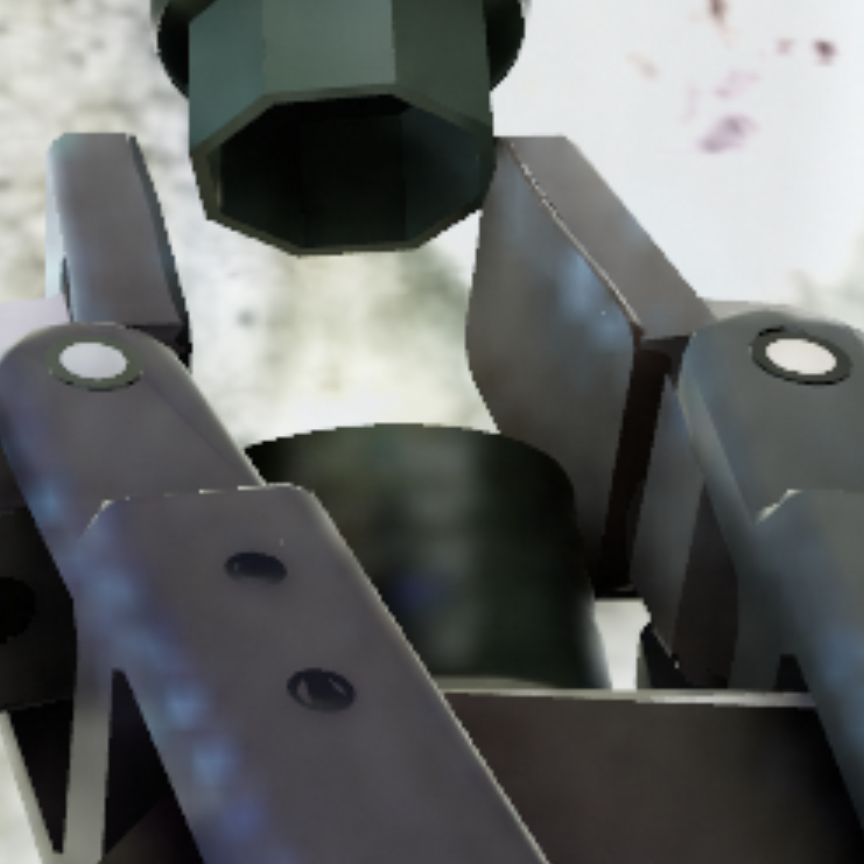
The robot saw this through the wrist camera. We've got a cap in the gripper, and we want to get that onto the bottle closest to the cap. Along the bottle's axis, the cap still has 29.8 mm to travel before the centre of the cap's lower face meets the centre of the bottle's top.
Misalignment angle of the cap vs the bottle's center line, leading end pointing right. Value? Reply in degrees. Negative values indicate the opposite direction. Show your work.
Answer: Leading end at [355, 513]
10 mm back along its center line: [372, 645]
If it were straight, that would be at [360, 643]
The difference has a component of 11.9 px right
At about 14.42 px/mm, that's 11.9 / 14.42 = 0.8 mm
Its rear end leans asin(0.8 / 10) = 5° that way, so its leading end points left
Answer: -5
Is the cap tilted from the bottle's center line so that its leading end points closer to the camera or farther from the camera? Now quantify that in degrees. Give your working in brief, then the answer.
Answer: If it were straight, the cap would be seen about 65° from end-on
It's seen about 68° from end-on
Its rear end leans 68 - 65 = 3° farther from the camera, so its leading end points closer to the camera
Answer: Closer, 3 degrees
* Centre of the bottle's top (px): [344, 175]
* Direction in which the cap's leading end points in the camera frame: [-0.02, -0.84, 0.54]
